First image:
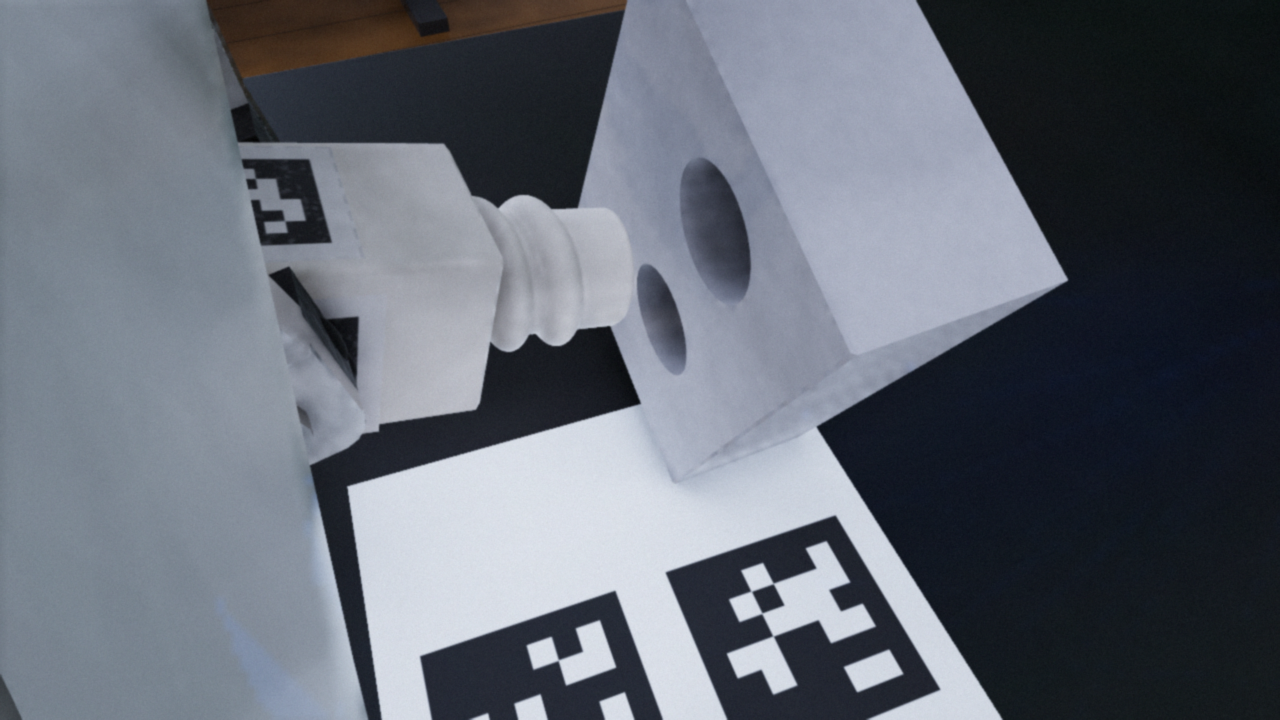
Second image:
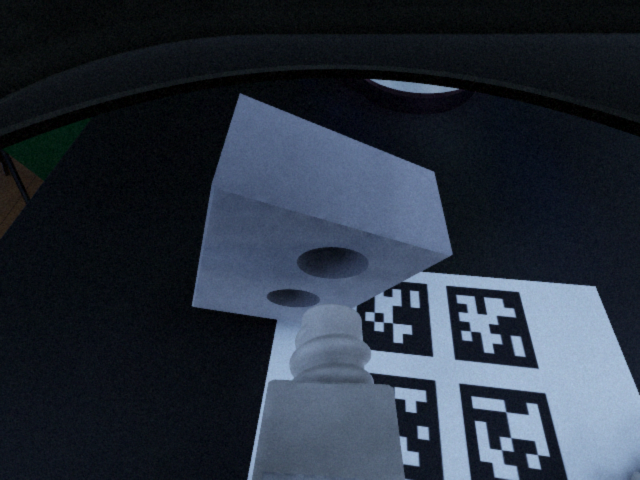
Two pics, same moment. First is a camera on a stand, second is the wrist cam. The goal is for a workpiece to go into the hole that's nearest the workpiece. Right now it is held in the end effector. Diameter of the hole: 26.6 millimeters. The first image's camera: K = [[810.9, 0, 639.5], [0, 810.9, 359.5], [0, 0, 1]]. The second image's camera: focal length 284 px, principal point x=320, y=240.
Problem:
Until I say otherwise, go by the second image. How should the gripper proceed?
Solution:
Swing the workpiece's back end 15 degrees away from the viewer, pivoting on its leading end. Shift the workpiece 1 mm toward the viewer. Then push it straight in.
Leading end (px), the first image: x=608, y=267
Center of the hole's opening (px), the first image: x=712, y=232
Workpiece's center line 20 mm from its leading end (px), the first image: x=495, y=275
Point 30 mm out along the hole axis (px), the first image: x=553, y=278
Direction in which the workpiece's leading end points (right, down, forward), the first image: [0.88, -0.12, 0.46]
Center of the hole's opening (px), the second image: x=332, y=264
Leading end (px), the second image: x=331, y=319
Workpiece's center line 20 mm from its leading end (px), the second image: x=330, y=381
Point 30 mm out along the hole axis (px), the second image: x=330, y=349
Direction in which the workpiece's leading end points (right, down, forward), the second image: [0.05, -0.70, 0.72]
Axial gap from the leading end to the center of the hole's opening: 20 mm
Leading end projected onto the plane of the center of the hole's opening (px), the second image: x=332, y=265
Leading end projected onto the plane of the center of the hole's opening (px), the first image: x=712, y=236
